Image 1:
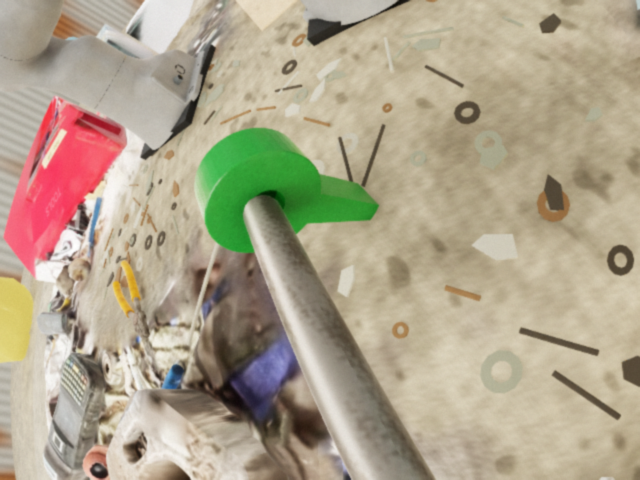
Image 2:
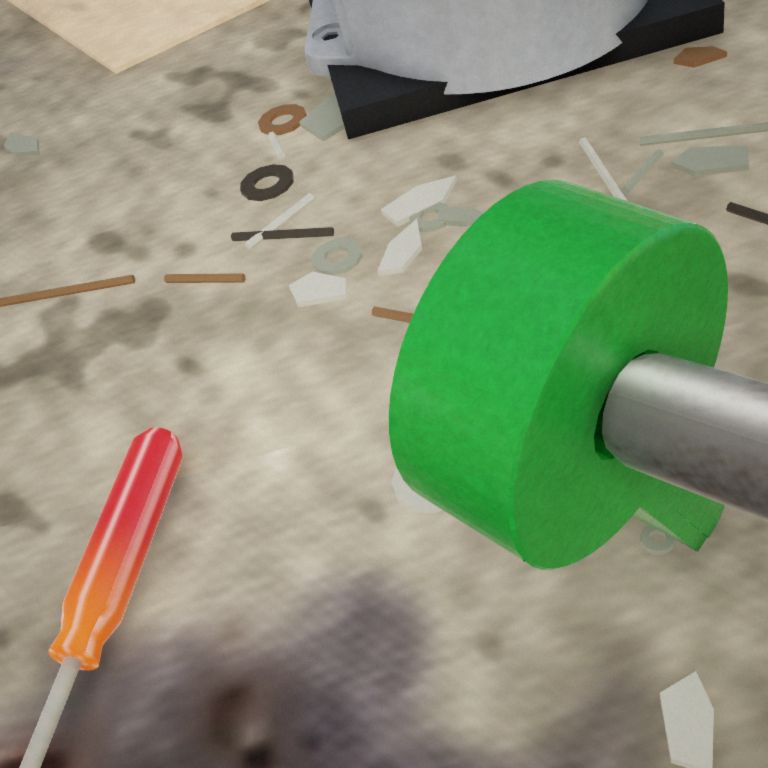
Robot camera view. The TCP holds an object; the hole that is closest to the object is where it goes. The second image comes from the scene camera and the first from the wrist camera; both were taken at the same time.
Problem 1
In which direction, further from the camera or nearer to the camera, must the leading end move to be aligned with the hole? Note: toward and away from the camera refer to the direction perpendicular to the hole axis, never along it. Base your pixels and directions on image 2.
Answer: further
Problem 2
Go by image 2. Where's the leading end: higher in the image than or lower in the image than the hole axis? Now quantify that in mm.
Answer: 0.3 mm higher
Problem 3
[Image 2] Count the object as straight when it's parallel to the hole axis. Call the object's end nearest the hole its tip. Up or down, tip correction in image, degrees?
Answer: Up 6°
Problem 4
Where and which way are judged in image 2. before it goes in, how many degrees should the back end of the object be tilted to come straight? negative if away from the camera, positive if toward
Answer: -7°
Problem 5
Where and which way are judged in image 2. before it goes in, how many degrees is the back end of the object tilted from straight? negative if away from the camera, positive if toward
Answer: +7°
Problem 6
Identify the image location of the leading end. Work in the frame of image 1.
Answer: (261, 210)
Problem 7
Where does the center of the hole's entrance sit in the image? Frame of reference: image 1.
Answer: (266, 207)
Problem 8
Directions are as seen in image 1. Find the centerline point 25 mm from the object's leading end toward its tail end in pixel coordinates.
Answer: (272, 237)
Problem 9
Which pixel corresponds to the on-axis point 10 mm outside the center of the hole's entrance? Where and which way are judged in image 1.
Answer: (273, 217)
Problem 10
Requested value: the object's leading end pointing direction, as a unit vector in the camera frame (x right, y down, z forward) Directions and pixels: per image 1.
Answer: [-0.37, -0.59, 0.72]
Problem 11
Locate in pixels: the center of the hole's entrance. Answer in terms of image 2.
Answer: (629, 405)
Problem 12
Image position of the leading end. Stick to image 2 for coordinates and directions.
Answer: (634, 406)
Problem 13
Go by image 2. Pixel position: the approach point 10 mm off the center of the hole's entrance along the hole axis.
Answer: (676, 427)
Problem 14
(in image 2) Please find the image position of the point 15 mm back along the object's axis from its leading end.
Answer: (707, 430)
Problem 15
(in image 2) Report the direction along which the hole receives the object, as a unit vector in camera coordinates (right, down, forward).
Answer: [-0.71, -0.39, 0.59]
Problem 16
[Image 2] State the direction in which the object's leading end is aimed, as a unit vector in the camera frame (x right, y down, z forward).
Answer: [-0.67, -0.27, 0.69]
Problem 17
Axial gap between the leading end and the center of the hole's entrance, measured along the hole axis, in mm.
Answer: 2.7 mm
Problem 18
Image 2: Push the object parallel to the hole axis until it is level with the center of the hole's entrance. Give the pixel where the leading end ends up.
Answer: (621, 400)
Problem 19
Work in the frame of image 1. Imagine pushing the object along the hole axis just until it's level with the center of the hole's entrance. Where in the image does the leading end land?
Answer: (259, 207)
